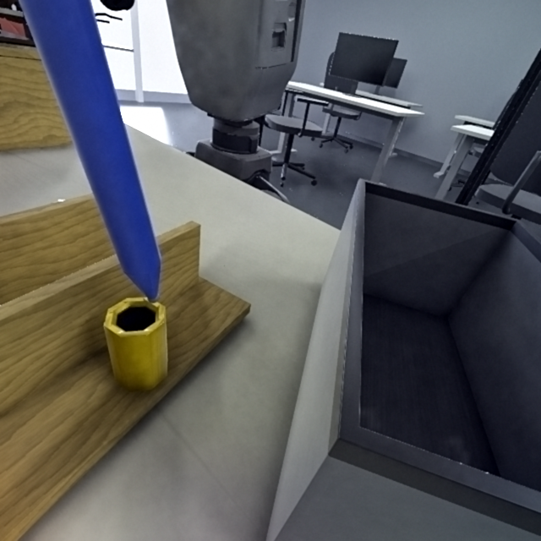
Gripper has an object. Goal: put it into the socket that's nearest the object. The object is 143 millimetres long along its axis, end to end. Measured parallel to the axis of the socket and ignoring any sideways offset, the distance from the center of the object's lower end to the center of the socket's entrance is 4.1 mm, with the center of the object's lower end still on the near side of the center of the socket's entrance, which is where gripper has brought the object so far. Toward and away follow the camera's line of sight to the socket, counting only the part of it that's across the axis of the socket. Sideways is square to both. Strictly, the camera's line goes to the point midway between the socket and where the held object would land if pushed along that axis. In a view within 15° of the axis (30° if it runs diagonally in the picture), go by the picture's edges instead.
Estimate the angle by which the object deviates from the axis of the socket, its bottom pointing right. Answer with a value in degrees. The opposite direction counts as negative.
+10
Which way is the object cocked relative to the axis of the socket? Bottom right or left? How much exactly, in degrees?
10° right
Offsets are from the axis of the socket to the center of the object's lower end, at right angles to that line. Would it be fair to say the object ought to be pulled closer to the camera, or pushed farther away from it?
pulled
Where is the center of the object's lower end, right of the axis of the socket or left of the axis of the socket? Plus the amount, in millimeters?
5.7 mm right
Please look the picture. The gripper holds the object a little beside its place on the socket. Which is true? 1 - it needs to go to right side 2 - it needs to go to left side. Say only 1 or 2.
2
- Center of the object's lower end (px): (154, 301)
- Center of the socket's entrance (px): (136, 315)
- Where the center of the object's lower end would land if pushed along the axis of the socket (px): (155, 311)
